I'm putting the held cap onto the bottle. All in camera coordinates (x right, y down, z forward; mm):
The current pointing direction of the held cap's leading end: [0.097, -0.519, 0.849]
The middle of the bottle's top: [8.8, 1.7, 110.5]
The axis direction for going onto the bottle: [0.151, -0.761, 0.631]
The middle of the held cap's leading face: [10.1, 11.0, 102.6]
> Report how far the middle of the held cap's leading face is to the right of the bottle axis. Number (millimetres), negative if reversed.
3
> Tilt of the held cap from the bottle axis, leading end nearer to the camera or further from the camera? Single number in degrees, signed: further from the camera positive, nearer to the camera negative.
19
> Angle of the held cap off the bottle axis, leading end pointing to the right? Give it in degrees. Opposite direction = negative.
-3
